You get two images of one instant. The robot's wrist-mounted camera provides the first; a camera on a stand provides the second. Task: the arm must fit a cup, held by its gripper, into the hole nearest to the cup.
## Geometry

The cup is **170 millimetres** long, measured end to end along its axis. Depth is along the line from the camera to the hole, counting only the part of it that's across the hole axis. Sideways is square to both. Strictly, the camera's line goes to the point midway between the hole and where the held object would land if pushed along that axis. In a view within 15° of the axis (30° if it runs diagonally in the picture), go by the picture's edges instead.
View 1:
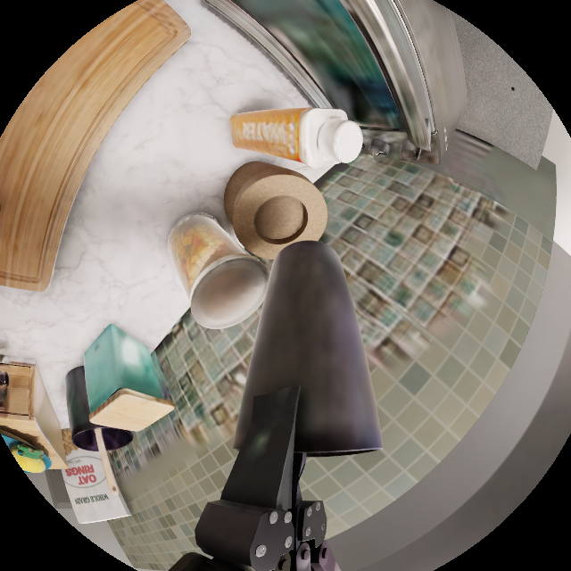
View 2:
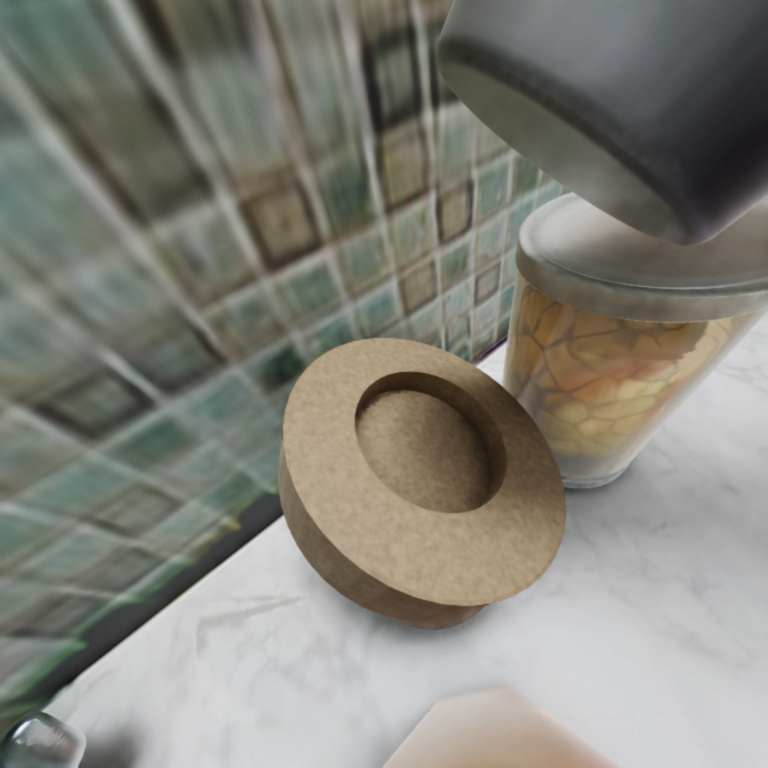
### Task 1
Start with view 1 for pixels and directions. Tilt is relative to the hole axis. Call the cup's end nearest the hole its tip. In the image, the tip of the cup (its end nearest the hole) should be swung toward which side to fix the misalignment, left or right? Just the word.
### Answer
left
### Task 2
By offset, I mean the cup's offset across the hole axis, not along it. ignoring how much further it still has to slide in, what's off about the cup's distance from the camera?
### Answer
it's too far
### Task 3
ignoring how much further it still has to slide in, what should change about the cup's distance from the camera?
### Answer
make it closer
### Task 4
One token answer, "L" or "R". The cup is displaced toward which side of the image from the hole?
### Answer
R
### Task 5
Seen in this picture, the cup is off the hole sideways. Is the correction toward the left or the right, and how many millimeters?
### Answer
Toward the left, 11.4 mm
